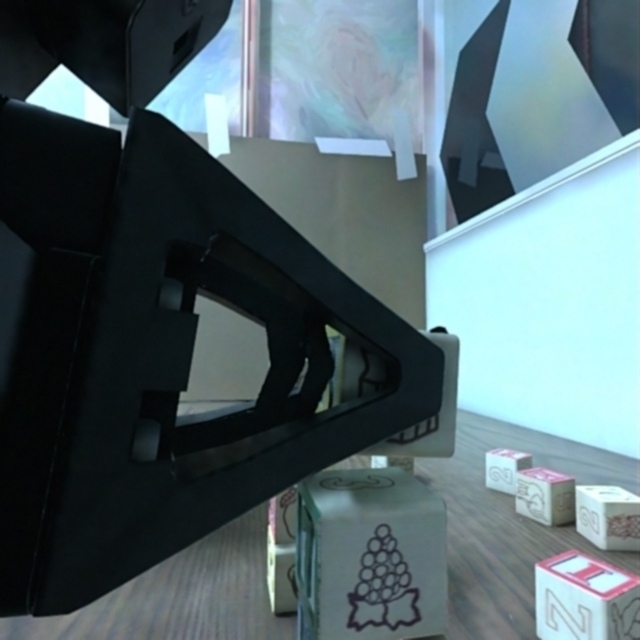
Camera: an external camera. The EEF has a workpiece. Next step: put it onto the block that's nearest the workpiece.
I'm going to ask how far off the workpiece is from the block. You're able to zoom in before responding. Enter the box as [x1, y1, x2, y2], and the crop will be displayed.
[240, 300, 510, 570]
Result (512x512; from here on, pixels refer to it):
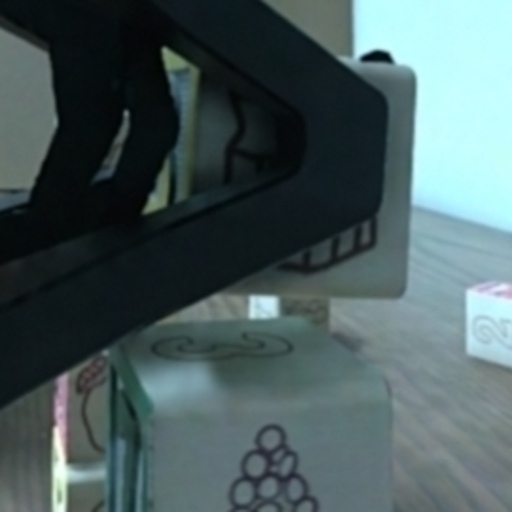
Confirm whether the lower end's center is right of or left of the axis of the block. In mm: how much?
right, 2.0 mm
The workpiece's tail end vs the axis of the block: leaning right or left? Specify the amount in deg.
right, 4°
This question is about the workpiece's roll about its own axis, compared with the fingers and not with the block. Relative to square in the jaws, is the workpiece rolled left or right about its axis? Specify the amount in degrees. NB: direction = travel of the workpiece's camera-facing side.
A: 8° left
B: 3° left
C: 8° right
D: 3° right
A
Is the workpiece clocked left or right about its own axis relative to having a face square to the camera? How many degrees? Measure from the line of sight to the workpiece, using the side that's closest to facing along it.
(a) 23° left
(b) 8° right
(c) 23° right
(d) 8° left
c
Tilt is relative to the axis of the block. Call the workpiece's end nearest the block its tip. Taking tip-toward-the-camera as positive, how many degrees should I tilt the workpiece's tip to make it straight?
-3 degrees
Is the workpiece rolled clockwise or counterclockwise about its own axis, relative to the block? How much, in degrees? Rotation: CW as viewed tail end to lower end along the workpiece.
counterclockwise, 3°
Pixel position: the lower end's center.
(250, 276)
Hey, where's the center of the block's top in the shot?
(235, 347)
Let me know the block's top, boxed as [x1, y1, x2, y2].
[106, 312, 393, 397]
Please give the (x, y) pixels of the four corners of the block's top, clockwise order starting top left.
(106, 322), (299, 312), (393, 378), (147, 397)
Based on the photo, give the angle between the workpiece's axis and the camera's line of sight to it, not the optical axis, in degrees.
80°
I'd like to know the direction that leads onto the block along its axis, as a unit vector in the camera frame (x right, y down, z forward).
[-0.01, 1.00, -0.06]
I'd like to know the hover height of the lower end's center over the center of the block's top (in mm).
9.3 mm
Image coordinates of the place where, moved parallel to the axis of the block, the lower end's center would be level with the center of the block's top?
(250, 345)
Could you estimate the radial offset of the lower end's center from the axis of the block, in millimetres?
2.5 mm
